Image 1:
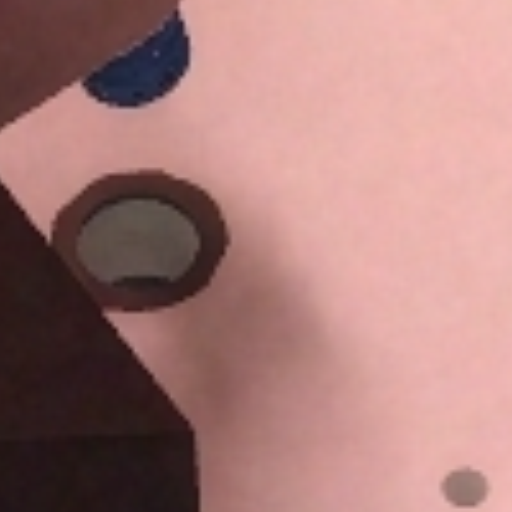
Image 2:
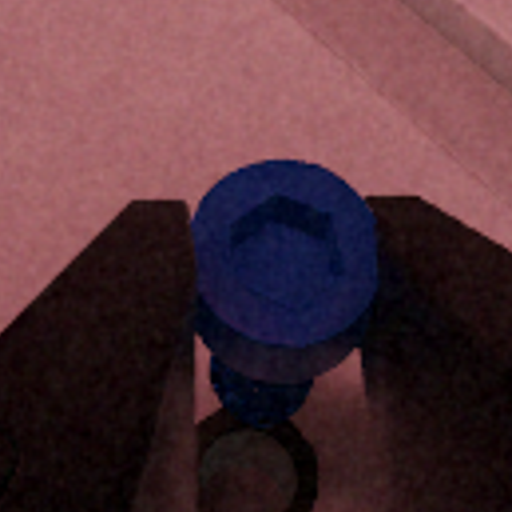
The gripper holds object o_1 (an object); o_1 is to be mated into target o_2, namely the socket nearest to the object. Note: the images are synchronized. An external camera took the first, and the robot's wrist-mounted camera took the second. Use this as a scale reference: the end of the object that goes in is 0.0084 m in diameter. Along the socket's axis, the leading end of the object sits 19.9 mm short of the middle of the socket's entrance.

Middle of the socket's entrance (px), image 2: (248, 473)
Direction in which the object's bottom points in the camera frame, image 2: [-0.02, 0.54, 0.84]
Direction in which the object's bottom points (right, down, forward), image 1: [0.12, 0.57, 0.81]
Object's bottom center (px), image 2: (260, 373)
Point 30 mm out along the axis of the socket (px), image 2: (276, 324)
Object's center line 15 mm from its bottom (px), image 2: (272, 314)
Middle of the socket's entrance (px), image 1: (138, 240)
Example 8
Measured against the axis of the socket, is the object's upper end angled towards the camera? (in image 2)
Yes
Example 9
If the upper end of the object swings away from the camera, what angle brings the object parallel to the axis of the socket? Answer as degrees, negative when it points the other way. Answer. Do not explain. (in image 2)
8
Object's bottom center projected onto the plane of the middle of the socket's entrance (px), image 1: (141, 233)
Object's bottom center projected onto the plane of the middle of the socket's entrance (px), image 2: (243, 467)
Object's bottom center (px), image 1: (133, 60)
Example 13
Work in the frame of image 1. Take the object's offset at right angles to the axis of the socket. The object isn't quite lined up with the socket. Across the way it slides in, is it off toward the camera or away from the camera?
away
